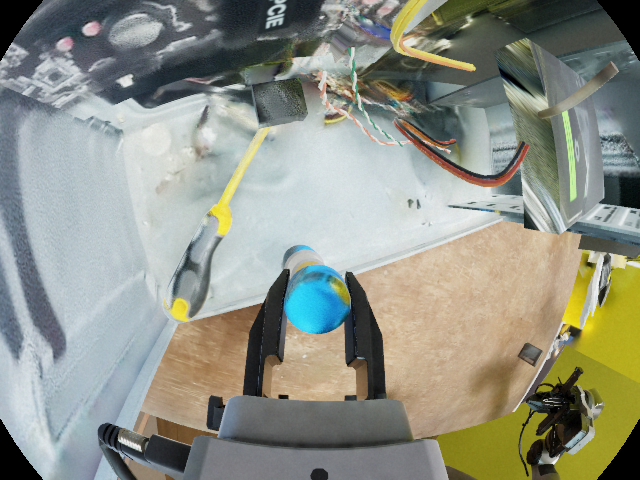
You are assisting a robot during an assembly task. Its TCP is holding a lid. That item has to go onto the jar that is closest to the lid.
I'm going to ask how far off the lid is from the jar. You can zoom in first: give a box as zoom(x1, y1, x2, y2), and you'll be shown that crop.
zoom(240, 210, 360, 330)
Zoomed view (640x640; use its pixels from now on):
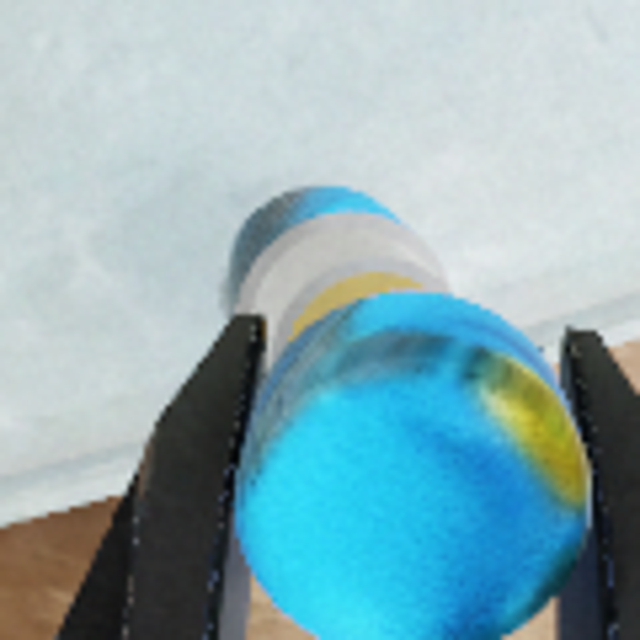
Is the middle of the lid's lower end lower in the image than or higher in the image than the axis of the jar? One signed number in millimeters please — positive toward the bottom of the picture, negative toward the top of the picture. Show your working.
Leading end at (410, 442), jar at (373, 357)
Gap along the axis ≈ 36.2 mm
Pushed straight on, it lands at (340, 339)
Its miss has a component of 20.1 px toward the top of the picture
Scale that way ≈ 7.33 px/mm
Offset = 20.1 / 7.33 = 2.7 mm
Answer: -2.7
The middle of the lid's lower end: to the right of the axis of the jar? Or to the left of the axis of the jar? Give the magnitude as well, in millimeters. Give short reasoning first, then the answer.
Leading end at (410, 442), jar at (373, 357)
Gap along the axis ≈ 36.2 mm
Pushed straight on, it lands at (340, 339)
Its miss has a component of 32.4 px to the left
Scale that way ≈ 7.57 px/mm
Offset = 32.4 / 7.57 = 4.3 mm
Answer: left, 4.3 mm
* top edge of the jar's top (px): (371, 256)
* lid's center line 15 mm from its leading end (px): (413, 501)
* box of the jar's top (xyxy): [270, 257, 471, 452]
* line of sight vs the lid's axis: 22 degrees
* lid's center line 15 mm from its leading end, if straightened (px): (450, 499)
